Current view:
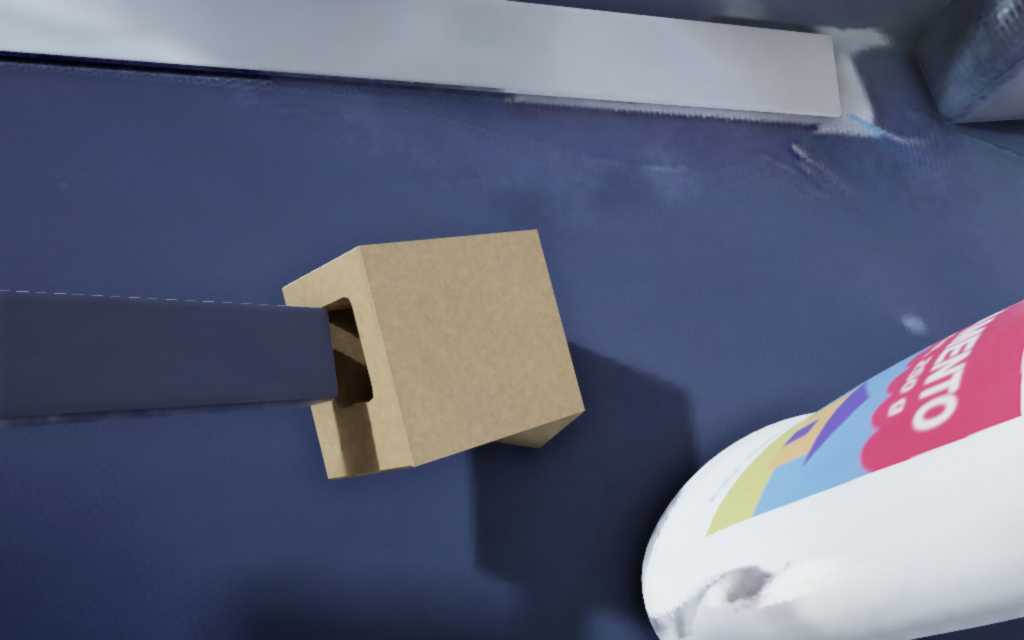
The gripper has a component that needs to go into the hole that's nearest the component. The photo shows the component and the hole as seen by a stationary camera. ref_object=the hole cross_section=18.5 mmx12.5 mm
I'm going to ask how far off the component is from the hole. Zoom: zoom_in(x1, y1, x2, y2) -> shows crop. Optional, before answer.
zoom_in(0, 60, 580, 640)
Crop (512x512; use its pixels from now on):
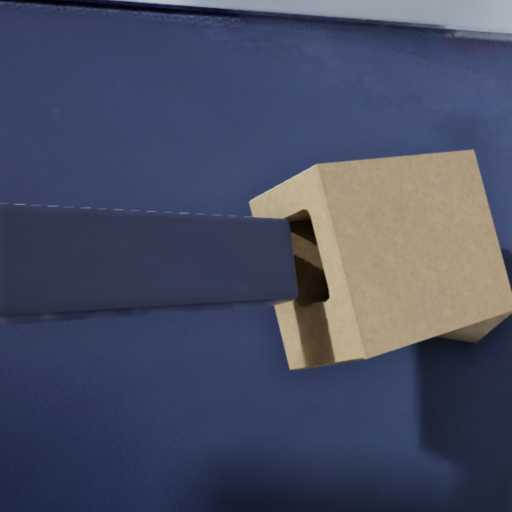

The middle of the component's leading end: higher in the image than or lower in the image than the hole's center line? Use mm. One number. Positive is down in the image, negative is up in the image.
-0.3

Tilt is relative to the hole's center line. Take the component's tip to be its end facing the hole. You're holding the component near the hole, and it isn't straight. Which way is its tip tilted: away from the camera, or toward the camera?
away

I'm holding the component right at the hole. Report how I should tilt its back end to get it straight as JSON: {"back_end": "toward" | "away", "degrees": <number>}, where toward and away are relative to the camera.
{"back_end": "away", "degrees": 11}

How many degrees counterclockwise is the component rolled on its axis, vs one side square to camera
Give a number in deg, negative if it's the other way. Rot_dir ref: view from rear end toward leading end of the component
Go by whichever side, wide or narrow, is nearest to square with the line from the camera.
11

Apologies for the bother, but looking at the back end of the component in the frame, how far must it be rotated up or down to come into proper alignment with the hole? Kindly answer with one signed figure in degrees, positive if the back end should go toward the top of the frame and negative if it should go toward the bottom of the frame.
-8°

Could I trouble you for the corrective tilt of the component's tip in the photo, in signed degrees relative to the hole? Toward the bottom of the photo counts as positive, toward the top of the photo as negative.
-8°

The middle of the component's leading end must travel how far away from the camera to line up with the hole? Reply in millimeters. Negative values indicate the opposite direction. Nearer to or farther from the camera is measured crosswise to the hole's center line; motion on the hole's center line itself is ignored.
-0.3
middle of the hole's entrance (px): (303, 259)
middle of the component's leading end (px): (279, 262)
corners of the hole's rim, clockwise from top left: (276, 221), (308, 206), (331, 300), (298, 309)
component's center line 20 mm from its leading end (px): (187, 263)
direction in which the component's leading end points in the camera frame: [0.59, 0.03, 0.80]
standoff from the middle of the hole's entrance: 5.2 mm
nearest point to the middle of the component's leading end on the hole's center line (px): (280, 264)
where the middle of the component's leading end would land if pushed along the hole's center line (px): (302, 258)
